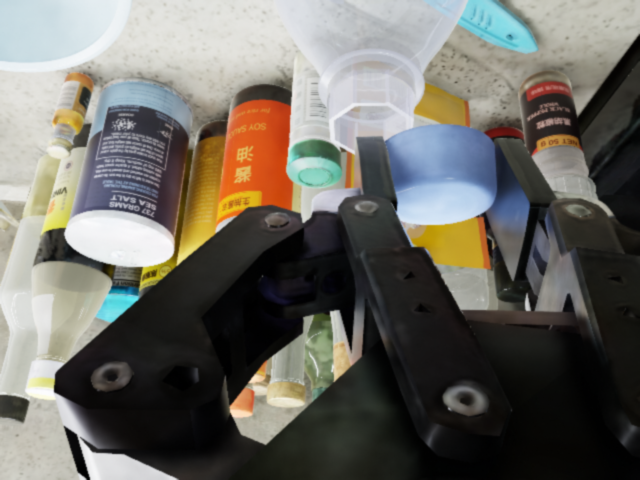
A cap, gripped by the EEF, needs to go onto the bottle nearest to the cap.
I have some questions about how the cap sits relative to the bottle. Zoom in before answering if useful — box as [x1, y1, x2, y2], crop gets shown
[270, 0, 640, 370]
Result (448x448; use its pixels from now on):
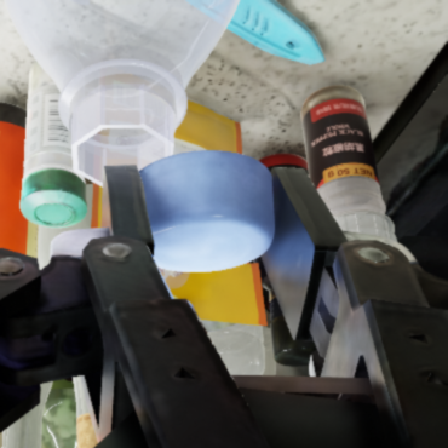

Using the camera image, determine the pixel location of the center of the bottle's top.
(122, 157)

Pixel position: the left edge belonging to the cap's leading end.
(128, 190)

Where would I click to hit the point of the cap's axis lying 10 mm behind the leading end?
(201, 226)

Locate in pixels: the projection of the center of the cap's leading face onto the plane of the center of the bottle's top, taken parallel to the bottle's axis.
(195, 133)

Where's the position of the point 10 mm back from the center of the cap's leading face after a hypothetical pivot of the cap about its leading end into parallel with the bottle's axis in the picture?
(201, 223)

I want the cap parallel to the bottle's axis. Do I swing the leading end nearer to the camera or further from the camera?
further

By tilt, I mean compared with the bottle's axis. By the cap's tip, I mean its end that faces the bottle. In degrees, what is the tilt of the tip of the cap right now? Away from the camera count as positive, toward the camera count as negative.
-7°

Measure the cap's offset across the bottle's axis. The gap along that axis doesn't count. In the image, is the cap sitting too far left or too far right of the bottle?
Right

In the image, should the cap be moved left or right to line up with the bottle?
Left

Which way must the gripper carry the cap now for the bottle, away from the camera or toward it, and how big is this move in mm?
Away from the camera, 8 mm.

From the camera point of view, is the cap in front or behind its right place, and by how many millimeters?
In front, 8 mm
